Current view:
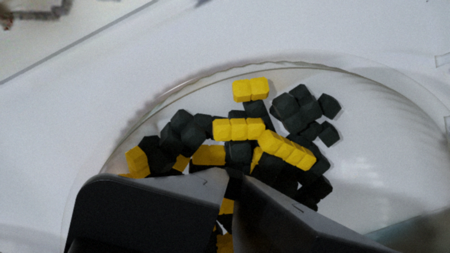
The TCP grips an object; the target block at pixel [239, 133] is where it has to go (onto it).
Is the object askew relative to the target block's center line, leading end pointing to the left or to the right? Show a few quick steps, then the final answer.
Leading end at (230, 179)
10 mm back along its center line: (230, 193)
If it were straight, that would be at (234, 195)
The difference has a component of 3.2 px to the left
At about 3.0 px/mm, that's 3.2 / 3.0 = 1.1 mm
Its rear end leans asin(1.1 / 10) = 6° that way, so its leading end points to the right
Final answer: Right
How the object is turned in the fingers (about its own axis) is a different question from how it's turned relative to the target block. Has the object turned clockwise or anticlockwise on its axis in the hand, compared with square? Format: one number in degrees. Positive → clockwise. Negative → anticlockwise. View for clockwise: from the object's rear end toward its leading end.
1
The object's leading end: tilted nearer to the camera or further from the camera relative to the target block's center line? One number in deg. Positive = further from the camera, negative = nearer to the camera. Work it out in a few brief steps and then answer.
Leading end at (230, 179)
10 mm back along its center line: (230, 193)
If it were straight, that would be at (234, 195)
The difference has a component of 2.8 px nearer to the camera
At about 2.49 px/mm, that's 2.8 / 2.49 = 1.1 mm
Its rear end leans asin(1.1 / 10) = 6° that way, so its leading end points further from the camera
Final answer: 6
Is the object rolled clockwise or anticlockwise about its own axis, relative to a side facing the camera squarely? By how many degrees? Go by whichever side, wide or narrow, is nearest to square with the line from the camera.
17° clockwise
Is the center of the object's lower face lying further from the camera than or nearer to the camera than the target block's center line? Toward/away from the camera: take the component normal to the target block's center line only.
Nearer
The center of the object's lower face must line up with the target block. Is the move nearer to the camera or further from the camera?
Further
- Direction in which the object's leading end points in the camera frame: [0.02, -0.37, 0.93]
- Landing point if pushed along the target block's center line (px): (220, 133)
